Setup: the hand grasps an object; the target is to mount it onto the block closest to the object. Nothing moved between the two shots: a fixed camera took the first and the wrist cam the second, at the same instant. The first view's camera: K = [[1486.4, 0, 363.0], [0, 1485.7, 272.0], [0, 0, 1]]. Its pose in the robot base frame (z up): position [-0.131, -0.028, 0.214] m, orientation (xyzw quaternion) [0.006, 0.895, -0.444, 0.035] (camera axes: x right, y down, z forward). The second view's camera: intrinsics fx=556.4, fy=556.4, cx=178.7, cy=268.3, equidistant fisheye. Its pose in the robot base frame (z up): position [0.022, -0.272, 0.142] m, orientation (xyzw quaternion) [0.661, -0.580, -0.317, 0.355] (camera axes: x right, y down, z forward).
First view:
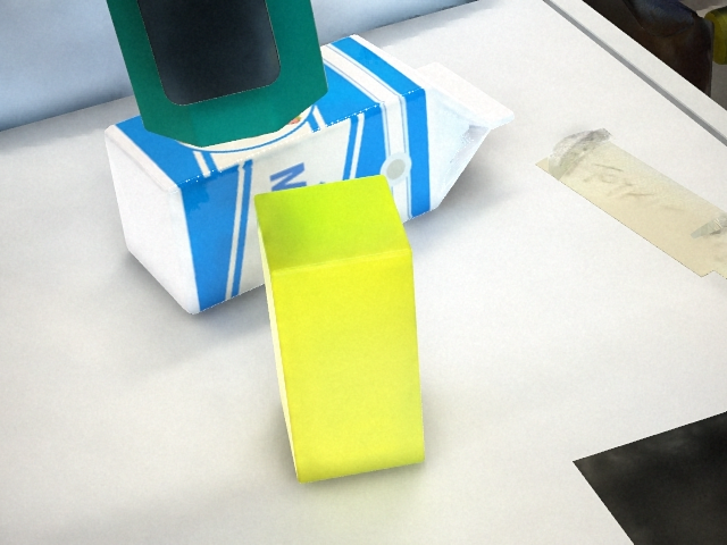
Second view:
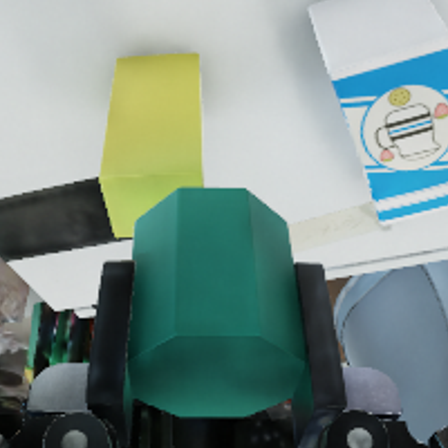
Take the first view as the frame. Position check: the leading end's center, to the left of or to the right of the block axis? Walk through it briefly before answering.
Leading end at (235, 93), block at (329, 220)
Gap along the axis ≈ 23.8 mm
Pushed straight on, it lands at (248, 189)
Its miss has a component of 76.9 px left
Scale that way ≈ 4.72 px/mm
Offset = 76.9 / 4.72 = 16.3 mm
Answer: Left

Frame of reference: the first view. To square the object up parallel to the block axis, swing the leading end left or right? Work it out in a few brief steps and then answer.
Leading end at (235, 93)
10 mm back along its center line: (224, 51)
If it were straight, that would be at (229, 50)
The difference has a component of 4.7 px left
At about 4.96 px/mm, that's 4.7 / 4.96 = 0.9 mm
Its rear end leans asin(0.9 / 10) = 5° that way, so its leading end points right
Answer: Left

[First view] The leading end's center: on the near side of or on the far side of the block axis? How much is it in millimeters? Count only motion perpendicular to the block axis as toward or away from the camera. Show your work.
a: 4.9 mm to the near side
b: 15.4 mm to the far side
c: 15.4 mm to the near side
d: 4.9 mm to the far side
The first view: leading end at (235, 93), block at (329, 220)
The second view: leading end at (211, 241), block at (155, 208)
Let g be the gap along the axis, d the offset away from the first view's camera, and s the offset to the right in the first view
s ≈ -16.3 mm
In the first view it looks 28.0 mm out along the axis: 0.82 g + 0.57 d + 0.02 s = 28.0
In the second view it looks 14.4 mm across the axis (right is positive): 1.0 d + 0.06 s = 14.4
Solving: g = 23.9 mm, d = 15.4 mm
Answer: b
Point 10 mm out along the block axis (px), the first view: (325, 180)
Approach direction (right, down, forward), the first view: [0.07, 0.79, 0.60]
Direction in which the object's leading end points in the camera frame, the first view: [0.16, 0.78, 0.61]
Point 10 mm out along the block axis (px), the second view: (154, 235)
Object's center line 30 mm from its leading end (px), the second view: (214, 344)
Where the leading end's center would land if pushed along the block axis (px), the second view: (209, 171)

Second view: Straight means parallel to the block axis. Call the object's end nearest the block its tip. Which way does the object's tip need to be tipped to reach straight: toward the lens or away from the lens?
Toward the lens, by 5°.

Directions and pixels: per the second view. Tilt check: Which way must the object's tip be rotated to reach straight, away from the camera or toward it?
The tip must be rotated 5° toward the camera.
